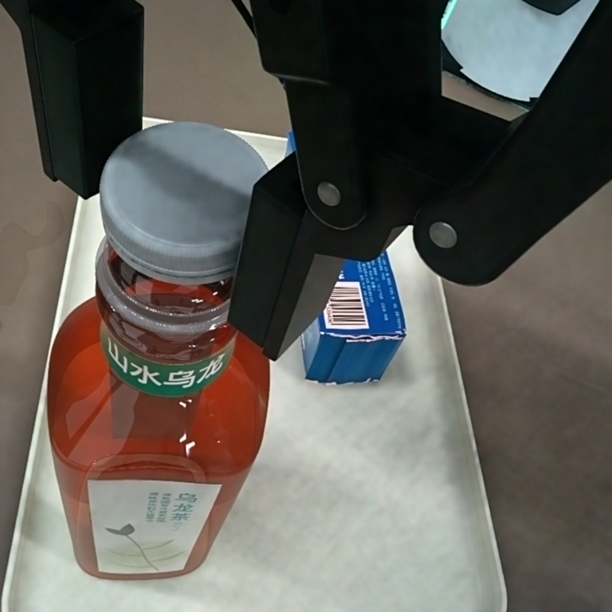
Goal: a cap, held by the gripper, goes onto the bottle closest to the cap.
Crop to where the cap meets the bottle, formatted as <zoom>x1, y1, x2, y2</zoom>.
<zoom>70, 90, 340, 360</zoom>
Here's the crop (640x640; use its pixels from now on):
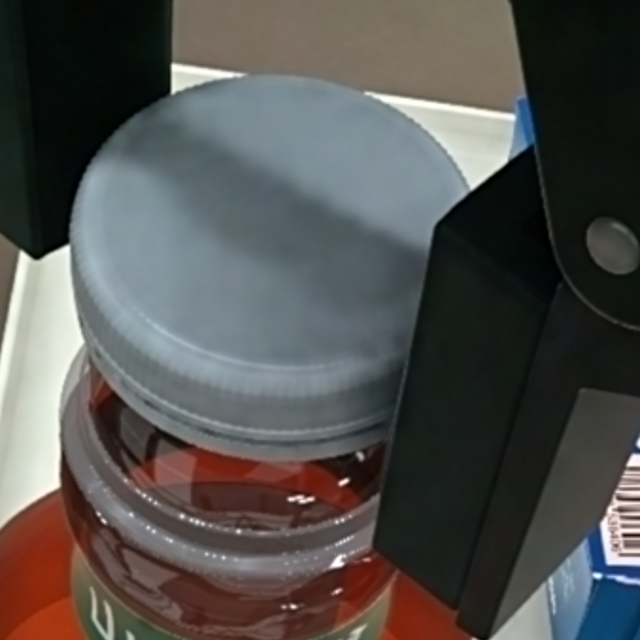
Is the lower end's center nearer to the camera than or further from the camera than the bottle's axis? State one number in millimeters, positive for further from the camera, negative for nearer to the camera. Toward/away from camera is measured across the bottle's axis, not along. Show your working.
Lower end at [281, 291], bottle at [262, 334]
Gap along the axis ≈ 5.0 mm
Pushed straight on, it lands at [277, 323]
Its miss has a component of 12.3 px further from the camera
Scale that way ≈ 7.41 px/mm
Offset = 12.3 / 7.41 = 1.7 mm
Answer: 1.7
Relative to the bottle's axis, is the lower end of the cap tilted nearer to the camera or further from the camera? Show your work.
If it were straight, the cap would be seen about 41° from end-on
It's seen about 36° from end-on
Its tail end leans 41 - 36 = 5° nearer to the camera, so its lower end points further from the camera
Answer: further
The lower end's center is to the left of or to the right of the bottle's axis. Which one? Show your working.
Lower end at [281, 291], bottle at [262, 334]
Gap along the axis ≈ 5.0 mm
Pushed straight on, it lands at [277, 323]
Its miss has a component of 13.3 px to the right
Scale that way ≈ 9.84 px/mm
Offset = 13.3 / 9.84 = 1.4 mm
Answer: right
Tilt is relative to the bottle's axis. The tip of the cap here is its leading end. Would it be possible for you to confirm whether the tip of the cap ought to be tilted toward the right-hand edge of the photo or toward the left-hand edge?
It ought to be tilted toward the left-hand edge.
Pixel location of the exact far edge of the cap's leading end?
[299, 141]
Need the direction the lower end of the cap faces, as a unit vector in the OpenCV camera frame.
[-0.16, 0.47, 0.87]
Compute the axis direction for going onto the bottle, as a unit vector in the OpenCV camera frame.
[-0.24, 0.54, 0.80]
